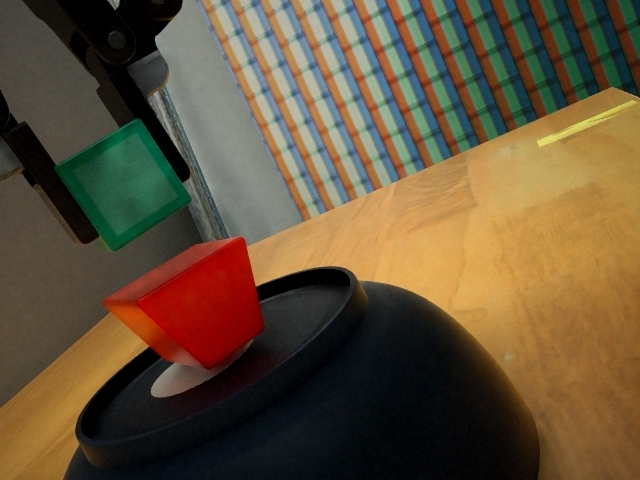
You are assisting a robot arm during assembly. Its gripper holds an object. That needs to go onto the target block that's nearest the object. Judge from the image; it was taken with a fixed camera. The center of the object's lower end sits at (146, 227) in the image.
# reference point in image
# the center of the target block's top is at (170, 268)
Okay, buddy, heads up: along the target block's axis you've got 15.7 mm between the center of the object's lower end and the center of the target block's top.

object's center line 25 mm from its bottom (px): (99, 158)

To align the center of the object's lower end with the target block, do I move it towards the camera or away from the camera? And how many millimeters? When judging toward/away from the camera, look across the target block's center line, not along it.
Can't tell exactly from this view: probably between 1 mm towards and 9 mm away. A closer look or another angle would help.
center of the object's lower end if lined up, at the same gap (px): (146, 226)
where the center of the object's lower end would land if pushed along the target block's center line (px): (170, 270)
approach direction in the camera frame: [0.44, 0.87, 0.21]

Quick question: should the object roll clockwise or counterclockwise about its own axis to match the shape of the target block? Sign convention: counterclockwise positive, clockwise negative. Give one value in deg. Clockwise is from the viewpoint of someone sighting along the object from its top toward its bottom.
8.6
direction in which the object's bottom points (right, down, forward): [0.50, 0.83, 0.25]

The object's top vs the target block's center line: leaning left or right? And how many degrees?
left, 4.6 deg

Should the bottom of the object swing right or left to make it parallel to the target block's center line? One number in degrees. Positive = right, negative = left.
-4.6

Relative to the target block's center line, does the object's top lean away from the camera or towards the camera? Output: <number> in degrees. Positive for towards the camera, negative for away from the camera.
1.2
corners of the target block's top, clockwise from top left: (100, 301), (196, 243), (243, 234), (135, 301)
